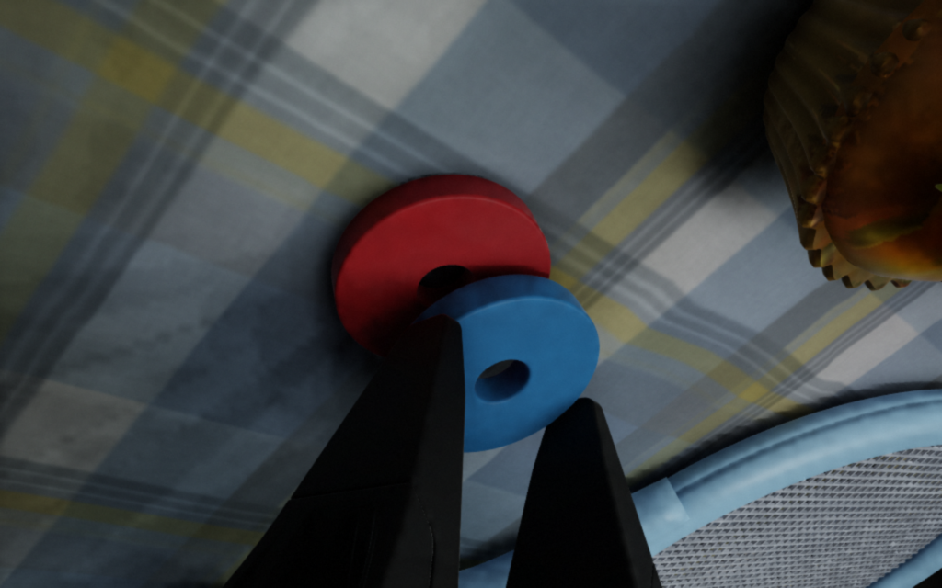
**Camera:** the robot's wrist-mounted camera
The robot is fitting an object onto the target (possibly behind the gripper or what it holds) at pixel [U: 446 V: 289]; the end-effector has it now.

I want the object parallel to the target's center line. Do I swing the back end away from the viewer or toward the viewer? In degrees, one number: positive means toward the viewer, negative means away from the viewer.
-1
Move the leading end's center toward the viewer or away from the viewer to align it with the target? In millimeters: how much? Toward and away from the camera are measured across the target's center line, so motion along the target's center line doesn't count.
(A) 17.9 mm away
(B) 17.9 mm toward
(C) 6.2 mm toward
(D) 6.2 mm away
B
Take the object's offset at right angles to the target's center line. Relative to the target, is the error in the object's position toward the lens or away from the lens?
Away from the lens
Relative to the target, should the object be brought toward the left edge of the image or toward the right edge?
It should be brought toward the left edge.
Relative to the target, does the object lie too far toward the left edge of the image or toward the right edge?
It lies too far toward the right edge.
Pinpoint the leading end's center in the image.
[489, 356]
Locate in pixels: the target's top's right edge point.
[551, 252]
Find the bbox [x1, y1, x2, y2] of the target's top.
[335, 195, 551, 365]
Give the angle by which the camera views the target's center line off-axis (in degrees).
43°
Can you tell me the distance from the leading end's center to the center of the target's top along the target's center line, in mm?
5.0 mm
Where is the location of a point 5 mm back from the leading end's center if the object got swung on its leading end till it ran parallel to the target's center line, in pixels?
[496, 373]
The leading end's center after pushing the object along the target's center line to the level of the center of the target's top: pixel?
[483, 339]
